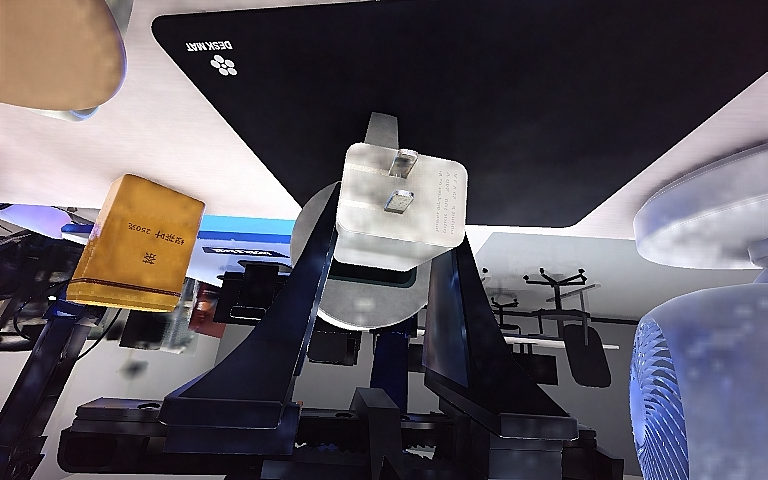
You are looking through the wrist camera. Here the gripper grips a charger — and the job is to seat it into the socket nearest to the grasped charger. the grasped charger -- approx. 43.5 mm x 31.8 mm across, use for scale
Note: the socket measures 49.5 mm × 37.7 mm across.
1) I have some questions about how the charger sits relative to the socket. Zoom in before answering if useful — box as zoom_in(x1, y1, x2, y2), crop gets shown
zoom_in(260, 90, 510, 340)
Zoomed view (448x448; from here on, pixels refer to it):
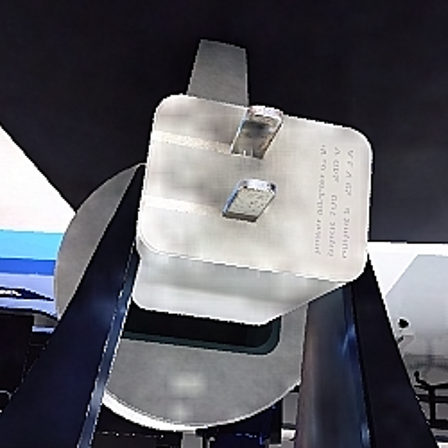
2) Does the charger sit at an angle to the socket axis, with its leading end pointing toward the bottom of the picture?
No
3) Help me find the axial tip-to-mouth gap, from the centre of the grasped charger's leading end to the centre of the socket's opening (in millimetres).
8.0 mm
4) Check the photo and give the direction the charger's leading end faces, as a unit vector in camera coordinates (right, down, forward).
[-0.17, 0.22, 0.96]
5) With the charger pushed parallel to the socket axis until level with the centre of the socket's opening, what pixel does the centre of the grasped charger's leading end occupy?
(203, 273)
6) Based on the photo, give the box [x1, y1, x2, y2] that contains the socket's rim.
[110, 213, 278, 350]
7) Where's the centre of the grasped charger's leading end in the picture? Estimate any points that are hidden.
(208, 265)
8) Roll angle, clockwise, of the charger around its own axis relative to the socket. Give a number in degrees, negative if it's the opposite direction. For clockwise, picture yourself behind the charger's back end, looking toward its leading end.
1
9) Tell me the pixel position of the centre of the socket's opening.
(199, 280)
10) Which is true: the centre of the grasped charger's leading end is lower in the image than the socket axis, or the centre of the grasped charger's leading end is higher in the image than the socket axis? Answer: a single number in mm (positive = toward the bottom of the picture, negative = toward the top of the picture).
-2.4
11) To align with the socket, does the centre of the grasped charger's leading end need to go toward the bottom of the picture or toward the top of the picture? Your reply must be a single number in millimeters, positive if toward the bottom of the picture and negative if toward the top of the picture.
2.4
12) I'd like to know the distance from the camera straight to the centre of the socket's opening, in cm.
17.2 cm
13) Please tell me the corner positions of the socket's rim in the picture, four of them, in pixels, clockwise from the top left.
(128, 213), (278, 237), (271, 350), (110, 329)
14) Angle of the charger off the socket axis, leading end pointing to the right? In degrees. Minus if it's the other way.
2
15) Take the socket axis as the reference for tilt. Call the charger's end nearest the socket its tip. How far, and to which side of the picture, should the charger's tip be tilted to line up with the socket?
2° to the left
